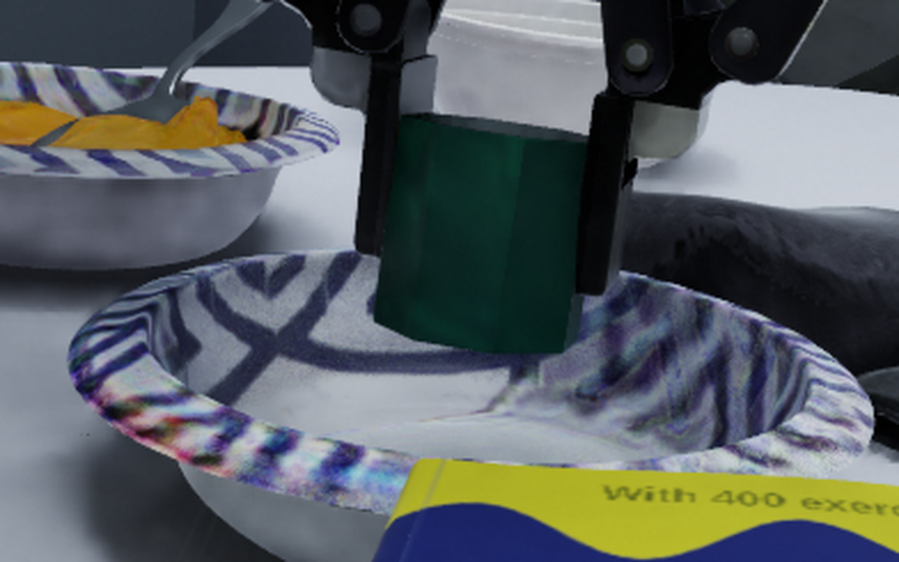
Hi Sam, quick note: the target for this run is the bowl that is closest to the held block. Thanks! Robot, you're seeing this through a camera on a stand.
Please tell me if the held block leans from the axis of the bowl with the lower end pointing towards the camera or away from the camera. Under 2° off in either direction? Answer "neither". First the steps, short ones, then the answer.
If it were straight, the held block would be seen about 72° from end-on
It's seen about 79° from end-on
Its back end leans 79 - 72 = 7° away from the camera, so its lower end points towards the camera
Final answer: Towards

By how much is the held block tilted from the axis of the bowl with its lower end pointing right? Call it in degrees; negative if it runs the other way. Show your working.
Lower end at (476, 332)
30 mm back along its center line: (497, 177)
If it were straight, that would be at (492, 179)
The difference has a component of 4.9 px right
At about 5.37 px/mm, that's 4.9 / 5.37 = 0.9 mm
Its back end leans asin(0.9 / 30) = 2° that way, so its lower end points left
Final answer: -2

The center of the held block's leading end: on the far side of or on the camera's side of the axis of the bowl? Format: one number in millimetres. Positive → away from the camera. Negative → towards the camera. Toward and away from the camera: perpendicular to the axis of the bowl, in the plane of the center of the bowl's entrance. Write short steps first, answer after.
Lower end at (476, 332), bowl at (488, 339)
Gap along the axis ≈ 3.0 mm
Pushed straight in, it lands at (475, 347)
Its miss has a component of 9.0 px towards the camera
Scale that way ≈ 1.64 px/mm
Offset = 9.0 / 1.64 = 5.5 mm
Final answer: -5.5

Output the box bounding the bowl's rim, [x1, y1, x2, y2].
[145, 249, 806, 470]

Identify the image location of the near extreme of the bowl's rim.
(477, 467)

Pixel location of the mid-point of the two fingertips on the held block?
(488, 272)

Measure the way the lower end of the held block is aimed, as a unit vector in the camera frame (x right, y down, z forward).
[-0.15, 0.98, 0.16]

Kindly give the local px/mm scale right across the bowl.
5.1

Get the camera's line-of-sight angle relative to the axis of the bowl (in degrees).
72°

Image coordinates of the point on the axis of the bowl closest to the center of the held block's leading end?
(489, 324)
